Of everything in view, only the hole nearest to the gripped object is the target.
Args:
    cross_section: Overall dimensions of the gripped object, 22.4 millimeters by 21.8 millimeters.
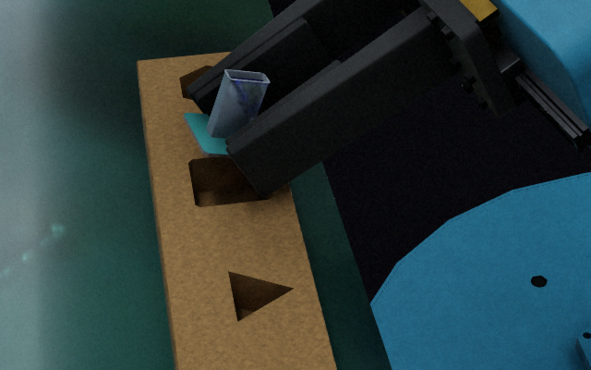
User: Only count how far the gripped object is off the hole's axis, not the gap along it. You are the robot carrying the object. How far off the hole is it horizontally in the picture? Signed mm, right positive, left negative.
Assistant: -1 mm

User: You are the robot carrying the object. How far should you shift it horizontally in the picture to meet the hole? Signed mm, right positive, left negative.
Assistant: +1 mm

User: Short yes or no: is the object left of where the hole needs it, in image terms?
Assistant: Yes

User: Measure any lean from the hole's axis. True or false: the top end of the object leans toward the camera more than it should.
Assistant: False

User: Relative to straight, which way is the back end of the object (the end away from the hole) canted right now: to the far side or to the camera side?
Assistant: Far side

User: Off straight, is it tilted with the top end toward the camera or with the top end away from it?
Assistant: Top away

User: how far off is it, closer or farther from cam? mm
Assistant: farther, 3 mm

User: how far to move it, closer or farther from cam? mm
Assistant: closer, 3 mm

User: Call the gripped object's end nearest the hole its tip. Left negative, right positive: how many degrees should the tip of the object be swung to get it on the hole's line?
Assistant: 19.0°

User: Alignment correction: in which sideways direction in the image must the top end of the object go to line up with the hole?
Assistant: Left

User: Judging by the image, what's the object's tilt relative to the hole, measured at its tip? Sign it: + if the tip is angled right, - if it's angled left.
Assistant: -19.0°

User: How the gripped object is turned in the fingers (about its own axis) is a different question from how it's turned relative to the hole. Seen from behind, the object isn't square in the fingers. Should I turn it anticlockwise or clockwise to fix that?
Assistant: anticlockwise

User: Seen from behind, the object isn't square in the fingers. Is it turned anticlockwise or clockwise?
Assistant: clockwise

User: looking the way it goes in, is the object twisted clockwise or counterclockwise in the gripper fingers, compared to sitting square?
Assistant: clockwise

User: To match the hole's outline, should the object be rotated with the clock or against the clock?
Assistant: with

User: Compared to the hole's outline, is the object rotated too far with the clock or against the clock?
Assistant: against
